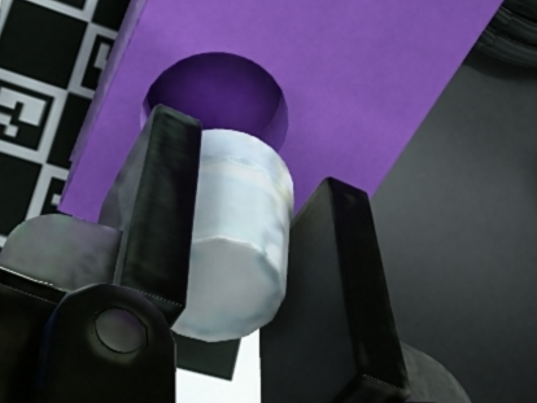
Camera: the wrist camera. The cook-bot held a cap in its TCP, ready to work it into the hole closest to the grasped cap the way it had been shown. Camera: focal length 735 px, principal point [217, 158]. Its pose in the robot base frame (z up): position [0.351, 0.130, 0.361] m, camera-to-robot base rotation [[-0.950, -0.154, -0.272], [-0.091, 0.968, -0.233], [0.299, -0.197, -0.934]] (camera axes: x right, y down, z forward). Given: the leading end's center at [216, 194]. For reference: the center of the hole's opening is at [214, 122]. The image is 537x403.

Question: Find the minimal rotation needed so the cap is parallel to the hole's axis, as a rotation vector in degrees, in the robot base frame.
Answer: [1, 0, 0]
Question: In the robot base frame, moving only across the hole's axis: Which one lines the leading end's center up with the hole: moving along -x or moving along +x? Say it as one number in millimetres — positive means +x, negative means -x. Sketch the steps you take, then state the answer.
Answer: Move right ≈ -0.2 mm, along [-0.95, -0.11, 0.30]
Move farther from the camera ≈ -3.5 mm, along [-0.28, 0.72, -0.63]
x: -0.2 × -0.95 + -3.5 × -0.28 = 1.2 mm
Final answer: +1.2
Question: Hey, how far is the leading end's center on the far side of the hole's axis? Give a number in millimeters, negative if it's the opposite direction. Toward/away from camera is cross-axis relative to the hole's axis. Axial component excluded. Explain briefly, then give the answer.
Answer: Leading end at [216, 194], hole at [214, 122]
Gap along the axis ≈ 19.0 mm
Pushed straight in, it lands at [216, 139]
Its miss has a component of 16.6 px farther from the camera
Scale that way ≈ 4.82 px/mm
Offset = 16.6 / 4.82 = 3.4 mm
Final answer: +3.4
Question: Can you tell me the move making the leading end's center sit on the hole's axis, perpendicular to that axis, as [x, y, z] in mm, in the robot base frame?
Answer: [1.2, -2.5, 2.1]
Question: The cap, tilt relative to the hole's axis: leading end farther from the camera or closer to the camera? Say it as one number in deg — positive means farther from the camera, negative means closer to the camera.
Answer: -1
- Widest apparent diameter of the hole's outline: 148 px
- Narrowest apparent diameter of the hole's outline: 133 px
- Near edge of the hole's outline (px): [213, 51]
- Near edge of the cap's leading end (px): [215, 126]
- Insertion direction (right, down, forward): [-0.01, -0.50, 0.87]
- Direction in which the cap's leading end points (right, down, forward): [0.00, -0.51, 0.86]
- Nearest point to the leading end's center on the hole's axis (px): [215, 176]
